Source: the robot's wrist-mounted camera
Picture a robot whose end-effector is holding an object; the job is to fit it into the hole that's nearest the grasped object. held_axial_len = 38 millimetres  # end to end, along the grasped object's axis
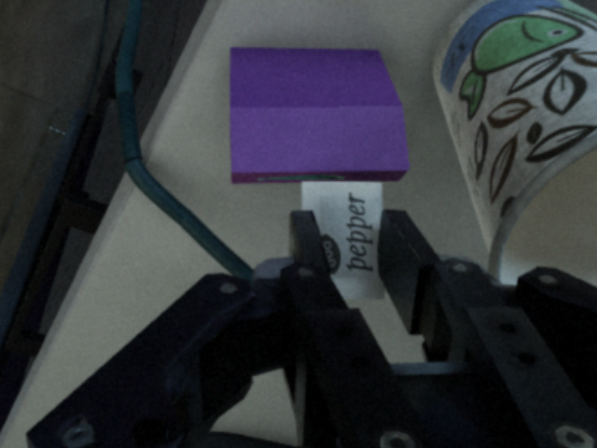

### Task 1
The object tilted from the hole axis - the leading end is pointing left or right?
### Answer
Right
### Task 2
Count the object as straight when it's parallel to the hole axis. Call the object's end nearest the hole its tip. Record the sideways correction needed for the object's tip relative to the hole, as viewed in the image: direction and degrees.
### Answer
Left, 3°
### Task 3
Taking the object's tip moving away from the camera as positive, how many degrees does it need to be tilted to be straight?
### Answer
6°
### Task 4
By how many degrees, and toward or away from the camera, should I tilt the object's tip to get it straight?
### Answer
6 degrees, away from the camera.
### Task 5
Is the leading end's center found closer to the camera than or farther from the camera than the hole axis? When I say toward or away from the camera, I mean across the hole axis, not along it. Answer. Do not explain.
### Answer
Closer
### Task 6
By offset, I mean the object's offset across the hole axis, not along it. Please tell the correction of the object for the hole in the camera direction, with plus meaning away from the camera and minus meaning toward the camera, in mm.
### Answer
+10.6 mm
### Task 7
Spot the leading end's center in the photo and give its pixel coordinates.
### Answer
[342, 181]
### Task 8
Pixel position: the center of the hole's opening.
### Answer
[299, 177]
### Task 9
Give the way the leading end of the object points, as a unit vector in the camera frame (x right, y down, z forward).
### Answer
[0.00, -0.99, 0.14]
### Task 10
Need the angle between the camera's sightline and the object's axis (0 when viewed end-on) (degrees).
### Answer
78°
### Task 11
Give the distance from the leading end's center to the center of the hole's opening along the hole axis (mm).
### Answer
6.4 mm
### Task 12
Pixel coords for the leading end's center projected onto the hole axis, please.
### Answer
[300, 194]
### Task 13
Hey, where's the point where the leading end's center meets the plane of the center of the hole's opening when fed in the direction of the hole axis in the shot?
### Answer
[340, 163]
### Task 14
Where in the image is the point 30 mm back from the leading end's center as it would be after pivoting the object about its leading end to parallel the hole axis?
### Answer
[349, 272]
